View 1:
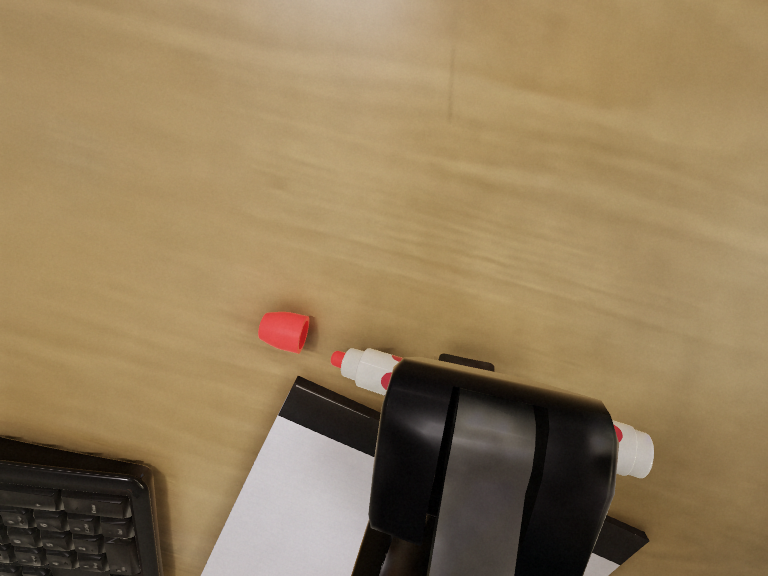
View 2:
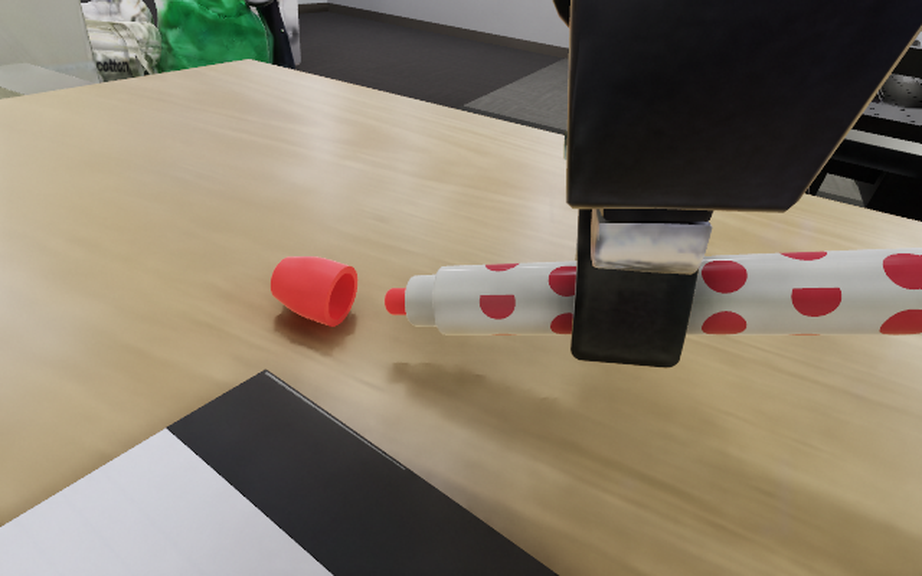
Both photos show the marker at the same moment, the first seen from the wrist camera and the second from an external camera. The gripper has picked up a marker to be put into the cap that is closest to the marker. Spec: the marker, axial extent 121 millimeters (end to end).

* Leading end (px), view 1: x=332, y=357
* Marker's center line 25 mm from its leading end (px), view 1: x=384, y=373
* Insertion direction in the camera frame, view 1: [-0.98, -0.22, 0.00]
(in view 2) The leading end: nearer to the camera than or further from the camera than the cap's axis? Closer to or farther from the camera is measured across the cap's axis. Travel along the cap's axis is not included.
Nearer
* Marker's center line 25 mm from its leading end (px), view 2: x=482, y=299
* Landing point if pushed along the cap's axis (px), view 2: x=333, y=284
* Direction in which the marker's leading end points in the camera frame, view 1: [-0.92, -0.22, 0.31]
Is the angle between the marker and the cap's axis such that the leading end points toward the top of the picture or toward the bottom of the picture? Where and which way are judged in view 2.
Down
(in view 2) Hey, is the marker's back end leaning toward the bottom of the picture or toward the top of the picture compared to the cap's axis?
Up
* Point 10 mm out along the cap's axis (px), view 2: x=374, y=306
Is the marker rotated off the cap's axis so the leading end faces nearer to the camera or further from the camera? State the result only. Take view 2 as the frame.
Further
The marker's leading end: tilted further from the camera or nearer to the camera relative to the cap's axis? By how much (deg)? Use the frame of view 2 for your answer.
Further, 6 deg
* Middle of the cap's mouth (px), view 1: x=303, y=334
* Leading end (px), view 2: x=387, y=301
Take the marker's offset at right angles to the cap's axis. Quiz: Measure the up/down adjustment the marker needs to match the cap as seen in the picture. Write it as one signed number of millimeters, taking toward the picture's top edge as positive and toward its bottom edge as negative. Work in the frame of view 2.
-2.4 mm
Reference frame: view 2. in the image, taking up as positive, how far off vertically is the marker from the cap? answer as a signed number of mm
+2.4 mm
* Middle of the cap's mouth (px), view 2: x=342, y=296
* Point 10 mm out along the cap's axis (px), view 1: x=324, y=339
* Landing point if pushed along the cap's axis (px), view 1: x=298, y=349
